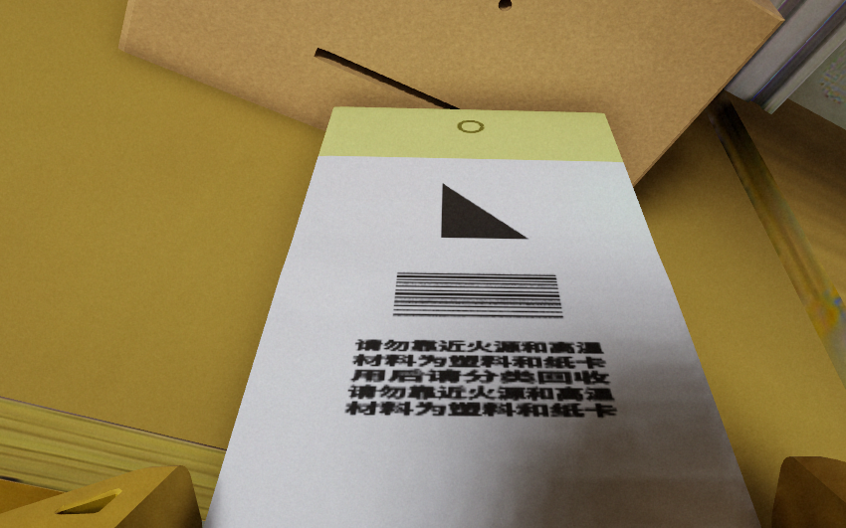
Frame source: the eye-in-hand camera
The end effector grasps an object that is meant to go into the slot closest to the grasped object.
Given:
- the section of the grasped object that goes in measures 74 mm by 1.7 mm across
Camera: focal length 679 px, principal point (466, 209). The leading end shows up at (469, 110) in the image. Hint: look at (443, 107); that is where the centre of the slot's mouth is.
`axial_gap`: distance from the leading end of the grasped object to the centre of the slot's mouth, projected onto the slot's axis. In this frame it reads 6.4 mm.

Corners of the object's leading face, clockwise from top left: (343, 106), (595, 112), (594, 115), (343, 109)
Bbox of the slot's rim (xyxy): [313, 46, 558, 160]
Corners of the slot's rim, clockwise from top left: (317, 46), (558, 151), (552, 160), (313, 57)
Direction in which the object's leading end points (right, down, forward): [-0.01, -0.60, 0.80]
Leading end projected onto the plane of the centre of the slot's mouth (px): (469, 98)
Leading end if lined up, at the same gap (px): (442, 120)
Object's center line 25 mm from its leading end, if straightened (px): (471, 168)
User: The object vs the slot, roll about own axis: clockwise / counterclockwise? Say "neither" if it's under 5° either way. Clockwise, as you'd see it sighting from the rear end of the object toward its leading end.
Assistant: Counterclockwise
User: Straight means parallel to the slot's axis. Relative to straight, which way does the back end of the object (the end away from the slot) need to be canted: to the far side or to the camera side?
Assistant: Far side
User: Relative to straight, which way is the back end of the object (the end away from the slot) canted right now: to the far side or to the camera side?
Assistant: Camera side
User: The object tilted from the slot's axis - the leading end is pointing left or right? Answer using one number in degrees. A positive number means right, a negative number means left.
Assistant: 0
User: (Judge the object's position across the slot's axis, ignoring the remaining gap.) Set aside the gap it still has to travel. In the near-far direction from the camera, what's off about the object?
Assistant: It's too near the camera.
